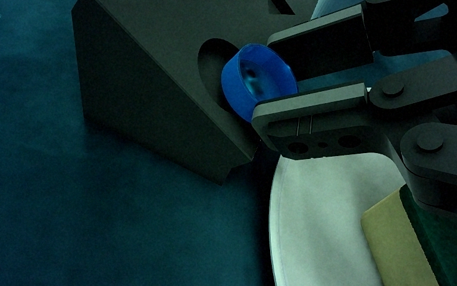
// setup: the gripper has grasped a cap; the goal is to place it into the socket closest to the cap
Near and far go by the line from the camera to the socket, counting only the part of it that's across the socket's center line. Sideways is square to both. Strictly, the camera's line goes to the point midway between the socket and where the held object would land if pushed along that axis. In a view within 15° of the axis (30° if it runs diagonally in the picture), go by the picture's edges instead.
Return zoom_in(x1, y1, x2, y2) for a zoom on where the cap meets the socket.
zoom_in(150, 30, 350, 230)
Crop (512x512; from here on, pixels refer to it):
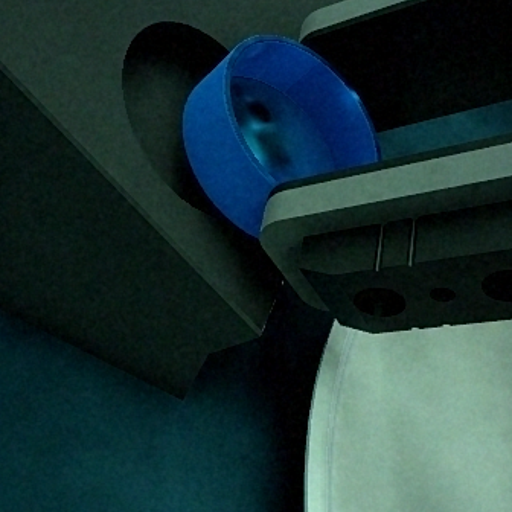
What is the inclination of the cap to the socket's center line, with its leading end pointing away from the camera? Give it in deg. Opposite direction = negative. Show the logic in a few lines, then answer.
Leading end at [262, 158]
10 mm back along its center line: [304, 125]
If it were straight, that would be at [312, 132]
The difference has a component of 2.8 px nearer to the camera
At about 3.68 px/mm, that's 2.8 / 3.68 = 0.8 mm
Its back end leans asin(0.8 / 10) = 5° that way, so its leading end points further from the camera
=> +5
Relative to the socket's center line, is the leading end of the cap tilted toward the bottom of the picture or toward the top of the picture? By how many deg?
8° down
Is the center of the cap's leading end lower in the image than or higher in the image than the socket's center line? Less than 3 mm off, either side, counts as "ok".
Lower
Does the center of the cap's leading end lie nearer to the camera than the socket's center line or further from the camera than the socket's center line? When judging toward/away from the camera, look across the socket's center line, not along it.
Further
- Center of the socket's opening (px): [206, 119]
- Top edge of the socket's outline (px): [153, 23]
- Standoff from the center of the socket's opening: 3.7 mm
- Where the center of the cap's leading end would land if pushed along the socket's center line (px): [245, 167]
